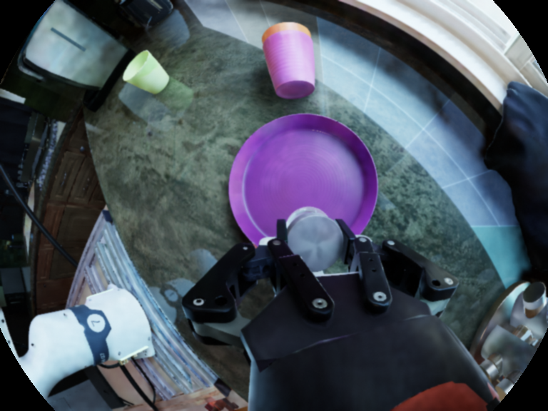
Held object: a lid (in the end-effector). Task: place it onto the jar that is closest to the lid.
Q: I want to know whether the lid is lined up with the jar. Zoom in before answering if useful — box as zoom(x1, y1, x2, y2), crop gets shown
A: zoom(260, 180, 370, 290)
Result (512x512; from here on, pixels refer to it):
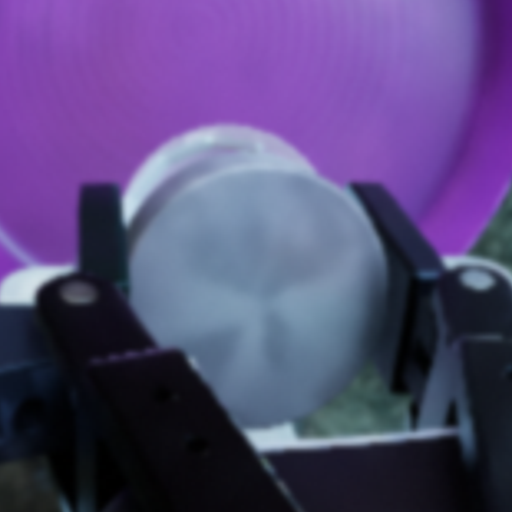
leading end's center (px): [241, 278]
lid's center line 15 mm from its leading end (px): [258, 303]
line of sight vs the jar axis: 6 degrees
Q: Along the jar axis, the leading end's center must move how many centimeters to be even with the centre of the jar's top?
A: Unclear from nearly end-on: about 0.10 to 1.90 cm. A look from the side would help.
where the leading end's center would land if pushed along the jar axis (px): [244, 275]
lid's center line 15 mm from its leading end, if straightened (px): [234, 286]
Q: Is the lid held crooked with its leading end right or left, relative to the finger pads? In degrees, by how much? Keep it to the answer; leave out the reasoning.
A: 0 degrees
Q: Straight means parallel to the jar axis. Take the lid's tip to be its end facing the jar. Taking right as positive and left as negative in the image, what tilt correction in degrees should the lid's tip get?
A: 14°
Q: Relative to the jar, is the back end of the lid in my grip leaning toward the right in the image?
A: Yes
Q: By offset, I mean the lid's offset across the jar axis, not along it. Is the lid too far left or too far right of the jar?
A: right
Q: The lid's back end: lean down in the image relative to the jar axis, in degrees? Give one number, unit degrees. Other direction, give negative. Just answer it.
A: 10
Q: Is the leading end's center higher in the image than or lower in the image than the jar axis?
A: lower
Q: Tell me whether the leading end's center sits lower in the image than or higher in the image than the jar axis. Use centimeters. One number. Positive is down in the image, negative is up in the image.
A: 0.62
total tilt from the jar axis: 17 degrees
